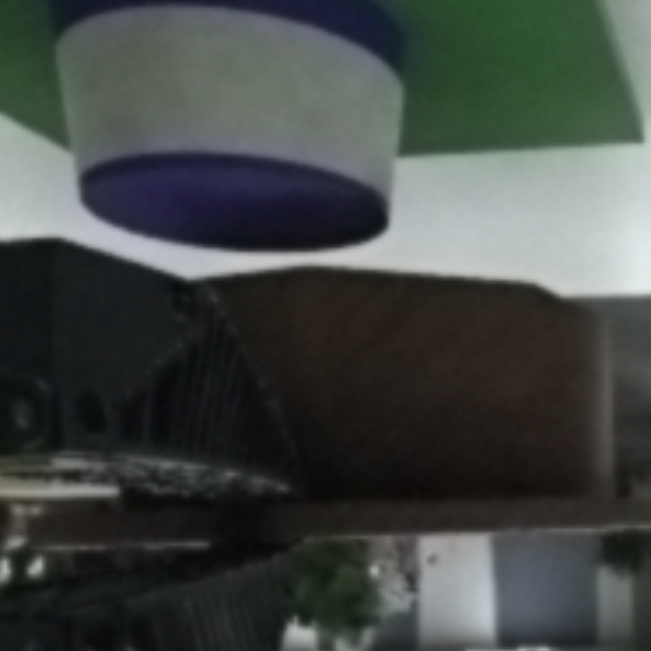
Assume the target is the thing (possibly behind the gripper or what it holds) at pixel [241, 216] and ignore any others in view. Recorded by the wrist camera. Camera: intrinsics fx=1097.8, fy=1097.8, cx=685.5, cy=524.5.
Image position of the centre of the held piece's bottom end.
(366, 323)
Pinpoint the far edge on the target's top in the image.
(249, 253)
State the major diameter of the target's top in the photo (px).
308 px
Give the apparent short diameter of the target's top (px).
80 px
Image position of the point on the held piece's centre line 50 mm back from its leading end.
(374, 537)
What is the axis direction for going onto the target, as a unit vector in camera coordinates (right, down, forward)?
[-0.03, -1.00, 0.01]
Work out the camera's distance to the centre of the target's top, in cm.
25.5 cm
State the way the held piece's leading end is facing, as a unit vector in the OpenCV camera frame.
[-0.04, -1.00, 0.00]
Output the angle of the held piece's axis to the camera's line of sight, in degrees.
79°
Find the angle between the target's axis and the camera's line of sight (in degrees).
74°
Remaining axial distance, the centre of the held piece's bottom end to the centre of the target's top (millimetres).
17.3 mm
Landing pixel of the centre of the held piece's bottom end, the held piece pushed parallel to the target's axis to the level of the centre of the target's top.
(365, 249)
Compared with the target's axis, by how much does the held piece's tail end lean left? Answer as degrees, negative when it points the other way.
-1
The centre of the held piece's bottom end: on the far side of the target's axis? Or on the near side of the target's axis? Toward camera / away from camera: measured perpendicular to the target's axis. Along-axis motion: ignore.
far side
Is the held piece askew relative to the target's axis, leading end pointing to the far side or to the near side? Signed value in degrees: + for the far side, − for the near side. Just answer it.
0
